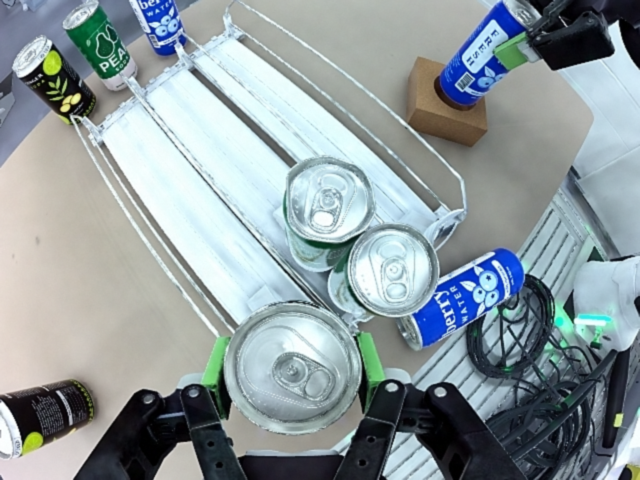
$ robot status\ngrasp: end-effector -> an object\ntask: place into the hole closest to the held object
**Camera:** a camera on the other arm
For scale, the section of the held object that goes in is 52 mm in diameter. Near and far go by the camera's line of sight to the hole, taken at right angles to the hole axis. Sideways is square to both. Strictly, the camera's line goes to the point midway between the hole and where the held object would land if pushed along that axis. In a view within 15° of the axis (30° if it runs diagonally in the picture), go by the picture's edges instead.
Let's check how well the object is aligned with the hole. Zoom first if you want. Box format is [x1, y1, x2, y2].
[390, 0, 550, 160]
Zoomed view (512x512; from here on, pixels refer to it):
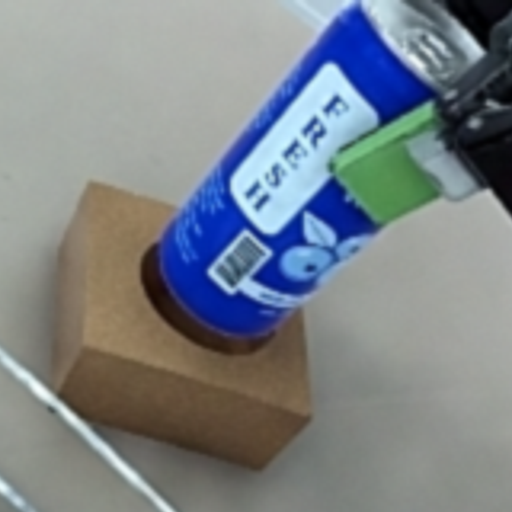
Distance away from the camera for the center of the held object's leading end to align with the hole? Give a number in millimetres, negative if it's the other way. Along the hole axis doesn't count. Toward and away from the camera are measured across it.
2.6
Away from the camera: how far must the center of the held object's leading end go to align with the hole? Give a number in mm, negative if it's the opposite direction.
2.6
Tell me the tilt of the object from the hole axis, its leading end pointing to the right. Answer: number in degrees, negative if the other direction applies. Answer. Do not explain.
-6.5
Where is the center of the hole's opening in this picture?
[209, 293]
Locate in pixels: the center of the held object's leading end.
[215, 283]
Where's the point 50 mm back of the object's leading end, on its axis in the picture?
[290, 202]
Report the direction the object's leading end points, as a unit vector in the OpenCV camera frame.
[-0.15, 0.15, 0.98]
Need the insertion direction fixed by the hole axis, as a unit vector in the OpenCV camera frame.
[-0.06, 0.21, 0.98]
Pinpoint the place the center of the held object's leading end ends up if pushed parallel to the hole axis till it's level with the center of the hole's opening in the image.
[206, 296]
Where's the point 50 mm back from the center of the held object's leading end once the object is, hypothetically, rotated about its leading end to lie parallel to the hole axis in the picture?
[276, 192]
